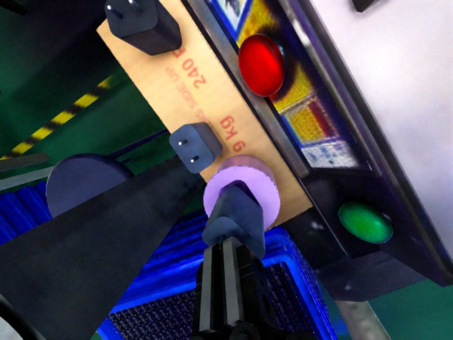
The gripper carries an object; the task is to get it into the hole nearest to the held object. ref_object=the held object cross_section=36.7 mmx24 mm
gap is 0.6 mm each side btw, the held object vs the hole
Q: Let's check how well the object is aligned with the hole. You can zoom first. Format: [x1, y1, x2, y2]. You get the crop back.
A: [200, 160, 300, 260]
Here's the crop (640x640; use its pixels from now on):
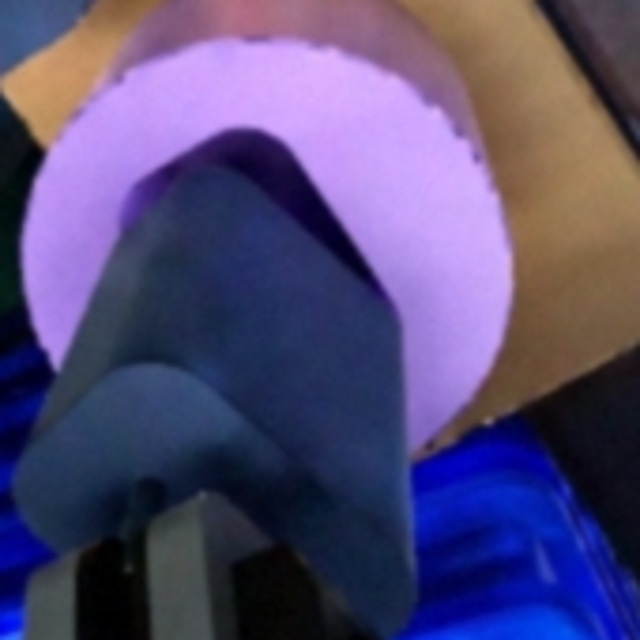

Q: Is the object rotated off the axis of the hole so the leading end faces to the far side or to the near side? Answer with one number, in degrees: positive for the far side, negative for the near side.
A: -2

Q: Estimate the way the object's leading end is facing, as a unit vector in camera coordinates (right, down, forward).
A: [0.15, -0.30, 0.94]

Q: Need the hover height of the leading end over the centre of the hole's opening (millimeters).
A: 0.7

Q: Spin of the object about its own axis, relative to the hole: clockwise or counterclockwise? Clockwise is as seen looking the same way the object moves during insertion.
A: counterclockwise

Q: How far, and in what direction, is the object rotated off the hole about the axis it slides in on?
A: 14 degrees counterclockwise

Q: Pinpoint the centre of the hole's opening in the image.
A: [260, 277]

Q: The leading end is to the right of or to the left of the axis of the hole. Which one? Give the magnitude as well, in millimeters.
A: 0.2 mm left

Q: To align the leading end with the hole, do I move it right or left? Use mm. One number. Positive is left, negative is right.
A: -0.2

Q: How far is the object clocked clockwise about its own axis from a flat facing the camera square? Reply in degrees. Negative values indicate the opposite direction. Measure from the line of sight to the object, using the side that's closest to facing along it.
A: 34

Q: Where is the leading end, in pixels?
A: [255, 299]

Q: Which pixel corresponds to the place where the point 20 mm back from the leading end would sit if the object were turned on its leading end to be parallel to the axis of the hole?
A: [242, 378]

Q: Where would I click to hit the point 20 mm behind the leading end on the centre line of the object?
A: [240, 383]

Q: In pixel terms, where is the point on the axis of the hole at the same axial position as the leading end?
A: [259, 279]

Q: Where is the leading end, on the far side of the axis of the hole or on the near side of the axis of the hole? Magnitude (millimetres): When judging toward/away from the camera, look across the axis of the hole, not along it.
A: 2.7 mm to the far side

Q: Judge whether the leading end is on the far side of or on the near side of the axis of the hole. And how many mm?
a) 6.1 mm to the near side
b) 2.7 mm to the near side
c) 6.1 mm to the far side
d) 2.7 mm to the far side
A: d

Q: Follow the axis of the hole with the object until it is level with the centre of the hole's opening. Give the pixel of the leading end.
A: [255, 296]
